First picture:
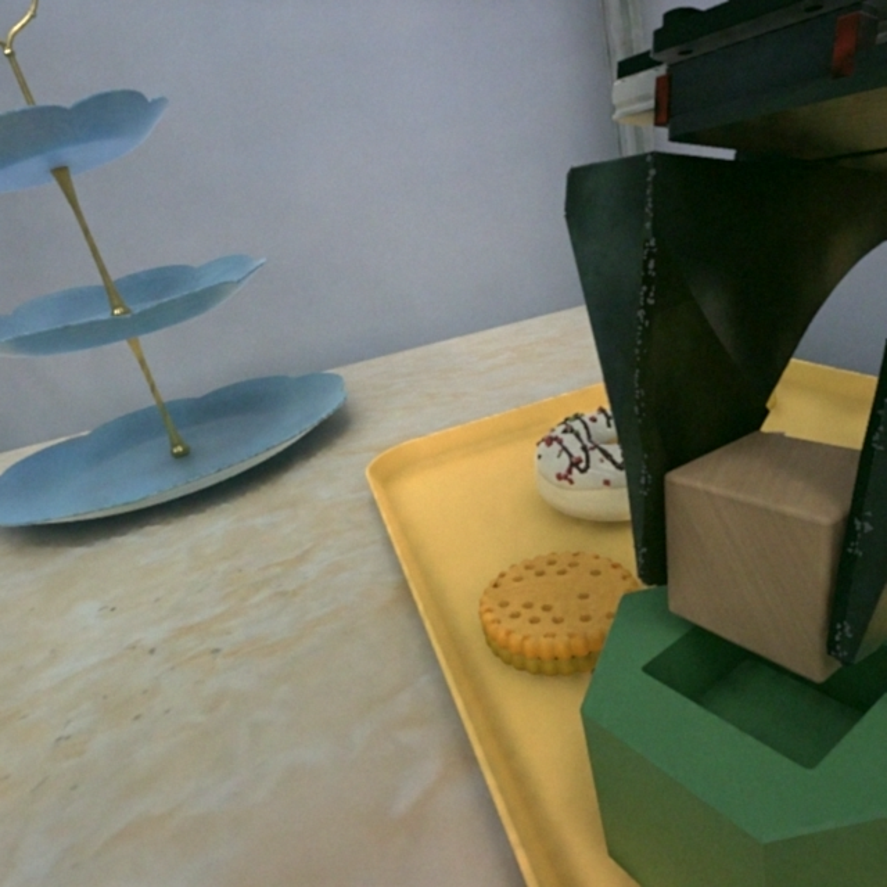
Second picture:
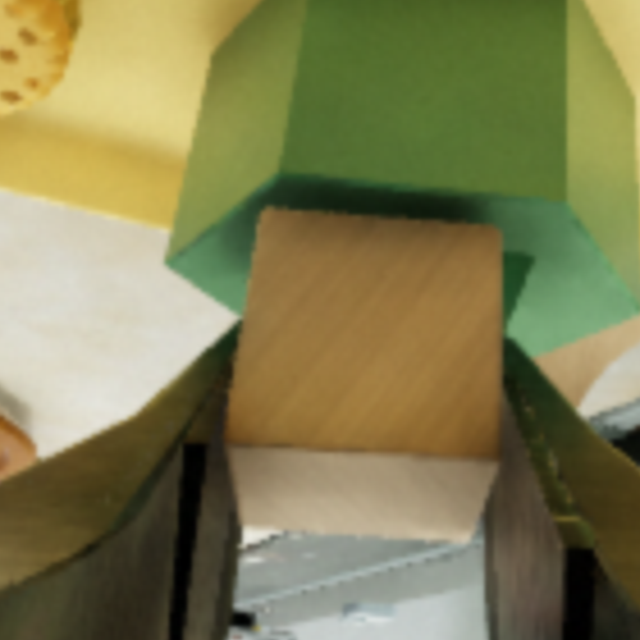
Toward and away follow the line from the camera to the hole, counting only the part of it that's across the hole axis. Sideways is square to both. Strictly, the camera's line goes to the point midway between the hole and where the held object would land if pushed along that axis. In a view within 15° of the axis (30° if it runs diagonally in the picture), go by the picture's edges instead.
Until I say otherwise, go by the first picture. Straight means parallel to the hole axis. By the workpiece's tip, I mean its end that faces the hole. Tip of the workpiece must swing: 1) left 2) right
2

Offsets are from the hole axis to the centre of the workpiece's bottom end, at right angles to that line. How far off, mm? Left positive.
-2.5 mm

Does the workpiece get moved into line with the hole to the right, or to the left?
left

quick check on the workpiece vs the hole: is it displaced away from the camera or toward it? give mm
away from the camera, 11.8 mm

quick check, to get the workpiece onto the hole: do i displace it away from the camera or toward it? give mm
toward the camera, 11.8 mm

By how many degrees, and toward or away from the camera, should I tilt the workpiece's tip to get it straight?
3.4 degrees, away from the camera.

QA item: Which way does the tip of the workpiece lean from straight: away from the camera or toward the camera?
The tip leans 3.4° toward the camera.

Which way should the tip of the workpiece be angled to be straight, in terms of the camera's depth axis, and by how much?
Away from the camera, 3.4°
